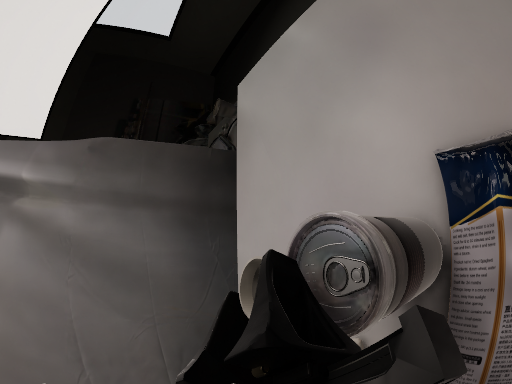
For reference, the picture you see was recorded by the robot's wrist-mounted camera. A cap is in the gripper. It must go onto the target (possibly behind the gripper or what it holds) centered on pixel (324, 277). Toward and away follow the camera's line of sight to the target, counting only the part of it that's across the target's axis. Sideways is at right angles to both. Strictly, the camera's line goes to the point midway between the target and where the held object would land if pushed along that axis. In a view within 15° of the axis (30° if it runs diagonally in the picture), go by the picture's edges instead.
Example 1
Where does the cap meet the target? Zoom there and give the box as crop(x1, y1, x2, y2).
crop(190, 164, 410, 384)
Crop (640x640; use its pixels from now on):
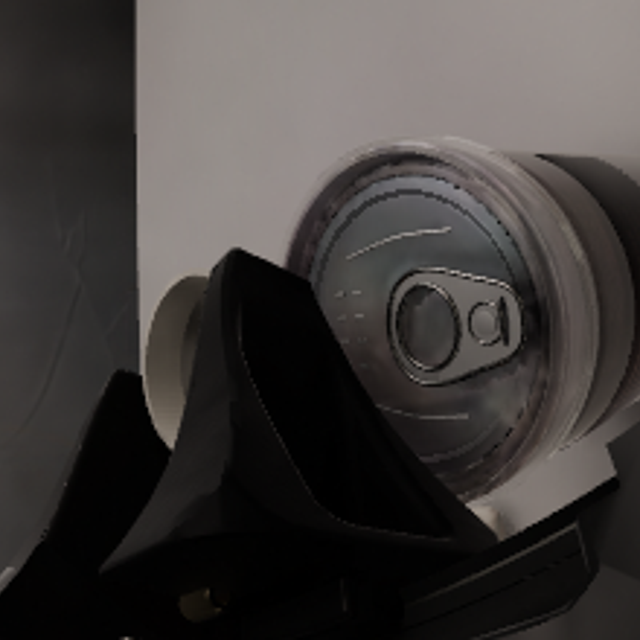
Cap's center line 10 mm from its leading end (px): (196, 364)

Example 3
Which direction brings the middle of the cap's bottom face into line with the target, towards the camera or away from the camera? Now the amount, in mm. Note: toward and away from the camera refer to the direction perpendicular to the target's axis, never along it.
Towards, 32.8 mm

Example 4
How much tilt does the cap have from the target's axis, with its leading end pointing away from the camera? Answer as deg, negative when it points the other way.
6

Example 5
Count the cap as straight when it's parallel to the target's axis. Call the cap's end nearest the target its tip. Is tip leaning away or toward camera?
away
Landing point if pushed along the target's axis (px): (286, 356)
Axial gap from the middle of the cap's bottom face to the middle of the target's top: 14.0 mm
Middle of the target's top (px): (391, 330)

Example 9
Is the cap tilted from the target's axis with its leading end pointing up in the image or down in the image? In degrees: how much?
Down, 7°

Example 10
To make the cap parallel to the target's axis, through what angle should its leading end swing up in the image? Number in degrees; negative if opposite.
7
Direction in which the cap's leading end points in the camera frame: [0.81, 0.25, 0.53]
